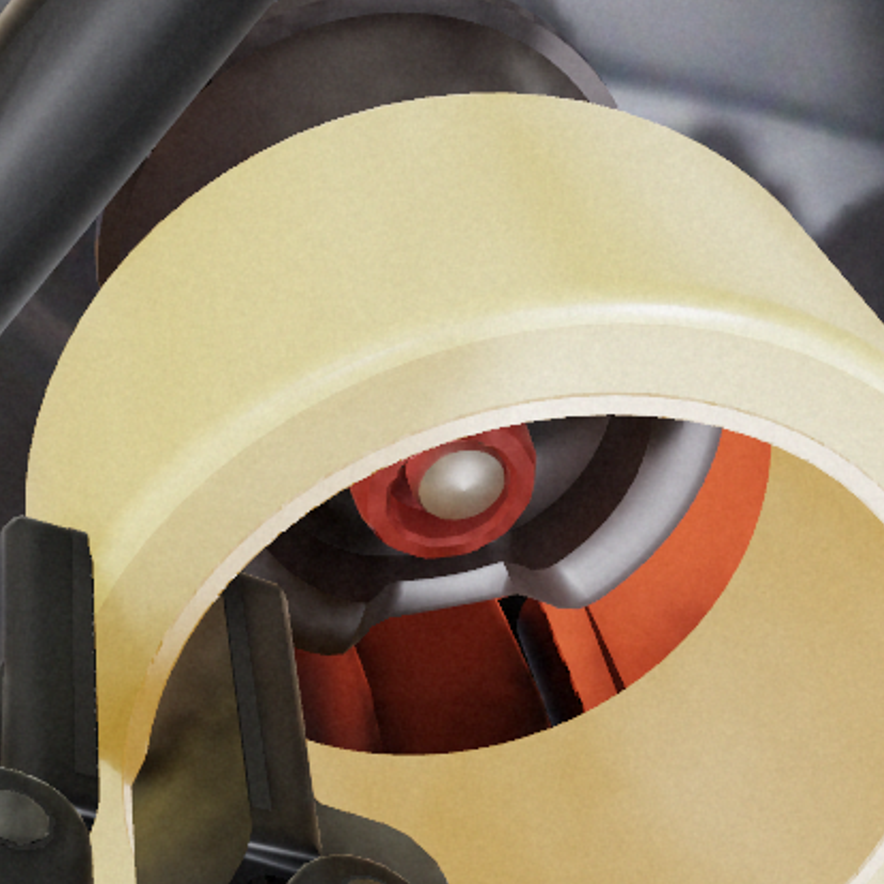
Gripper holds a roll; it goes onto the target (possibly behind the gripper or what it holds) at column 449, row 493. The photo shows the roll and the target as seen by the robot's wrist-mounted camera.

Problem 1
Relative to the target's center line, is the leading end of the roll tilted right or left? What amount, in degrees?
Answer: 0°

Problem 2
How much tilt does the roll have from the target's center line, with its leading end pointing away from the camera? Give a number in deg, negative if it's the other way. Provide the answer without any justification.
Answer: 8

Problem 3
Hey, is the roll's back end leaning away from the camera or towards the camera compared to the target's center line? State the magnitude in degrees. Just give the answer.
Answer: Towards, 8°

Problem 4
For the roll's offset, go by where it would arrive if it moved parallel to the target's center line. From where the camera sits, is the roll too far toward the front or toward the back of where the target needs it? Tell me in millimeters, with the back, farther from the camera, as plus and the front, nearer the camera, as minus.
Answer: -10.2 mm

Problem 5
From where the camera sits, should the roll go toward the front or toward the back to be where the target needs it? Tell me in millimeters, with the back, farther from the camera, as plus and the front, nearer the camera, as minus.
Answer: +10.2 mm

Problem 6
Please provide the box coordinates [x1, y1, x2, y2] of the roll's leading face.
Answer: [28, 90, 858, 817]

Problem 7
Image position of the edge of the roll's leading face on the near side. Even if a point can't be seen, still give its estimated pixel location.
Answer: [313, 121]

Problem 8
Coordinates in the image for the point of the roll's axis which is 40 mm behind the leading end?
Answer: [529, 713]

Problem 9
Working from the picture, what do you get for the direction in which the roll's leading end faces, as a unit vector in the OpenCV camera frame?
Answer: [-0.15, -0.59, 0.80]

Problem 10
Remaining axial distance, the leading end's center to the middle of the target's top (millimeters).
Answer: 13.2 mm

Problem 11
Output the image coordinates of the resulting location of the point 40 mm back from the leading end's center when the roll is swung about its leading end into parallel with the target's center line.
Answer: [545, 749]

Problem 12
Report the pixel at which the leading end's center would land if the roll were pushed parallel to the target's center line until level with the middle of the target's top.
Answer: [428, 434]
